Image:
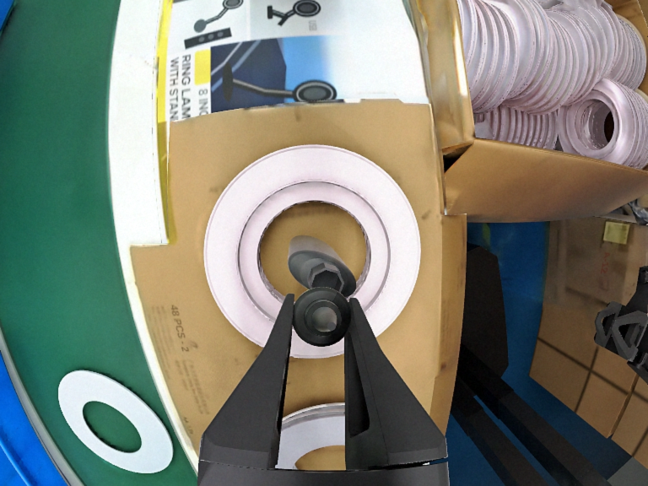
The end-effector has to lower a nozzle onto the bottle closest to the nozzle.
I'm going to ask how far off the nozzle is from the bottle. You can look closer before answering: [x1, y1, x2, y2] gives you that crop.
[200, 220, 440, 460]
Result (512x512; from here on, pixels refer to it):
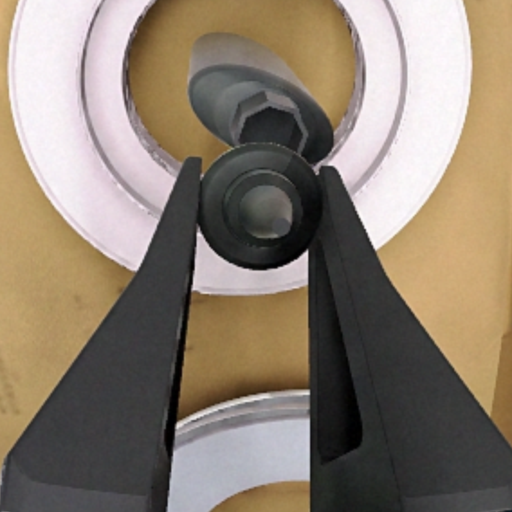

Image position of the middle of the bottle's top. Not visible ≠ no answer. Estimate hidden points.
(270, 137)

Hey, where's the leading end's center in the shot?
(255, 202)

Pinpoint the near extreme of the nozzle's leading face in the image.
(237, 146)

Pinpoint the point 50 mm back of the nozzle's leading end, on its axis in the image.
(279, 225)

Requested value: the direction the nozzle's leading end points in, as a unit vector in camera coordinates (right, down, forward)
[-0.08, 0.17, 0.98]

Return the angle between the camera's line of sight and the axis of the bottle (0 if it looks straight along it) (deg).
17.8°

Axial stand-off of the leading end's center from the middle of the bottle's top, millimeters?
37.5 mm

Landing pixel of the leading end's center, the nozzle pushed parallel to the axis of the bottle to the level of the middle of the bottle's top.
(243, 150)

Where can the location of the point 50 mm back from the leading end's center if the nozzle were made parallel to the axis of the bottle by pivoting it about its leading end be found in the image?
(285, 325)

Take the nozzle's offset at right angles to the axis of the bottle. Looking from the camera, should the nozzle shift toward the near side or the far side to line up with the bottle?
Near side

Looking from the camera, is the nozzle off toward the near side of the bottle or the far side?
Far side

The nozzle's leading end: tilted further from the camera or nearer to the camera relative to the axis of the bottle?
Further

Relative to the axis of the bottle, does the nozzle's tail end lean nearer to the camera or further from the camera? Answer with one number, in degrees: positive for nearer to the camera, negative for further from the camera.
17.9

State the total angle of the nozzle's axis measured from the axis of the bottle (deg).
18.4°
